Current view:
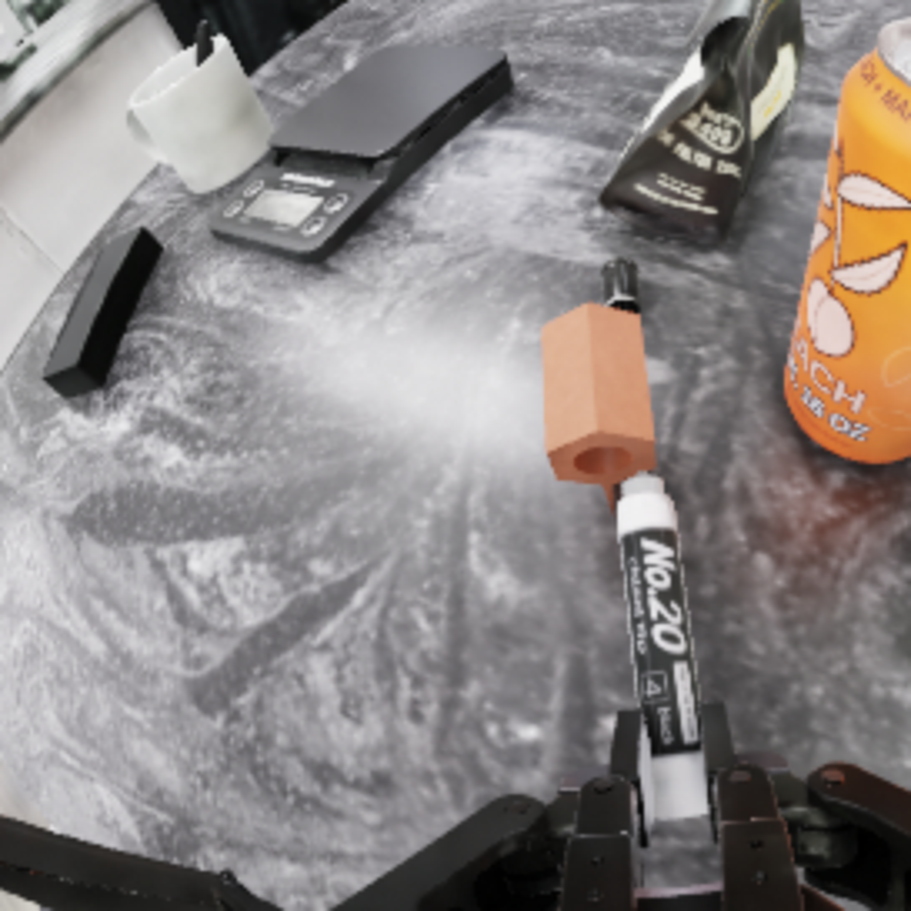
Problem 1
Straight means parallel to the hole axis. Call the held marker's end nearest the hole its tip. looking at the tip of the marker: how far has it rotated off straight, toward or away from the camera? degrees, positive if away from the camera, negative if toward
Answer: -4°
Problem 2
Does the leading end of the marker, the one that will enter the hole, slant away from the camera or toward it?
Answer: toward
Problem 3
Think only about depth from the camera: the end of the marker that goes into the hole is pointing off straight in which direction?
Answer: Toward the camera
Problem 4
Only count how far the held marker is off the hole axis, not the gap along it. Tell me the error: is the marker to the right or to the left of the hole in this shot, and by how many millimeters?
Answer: To the right, 11 millimeters
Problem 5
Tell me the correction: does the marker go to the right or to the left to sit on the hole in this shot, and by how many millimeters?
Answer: To the left, 11 millimeters
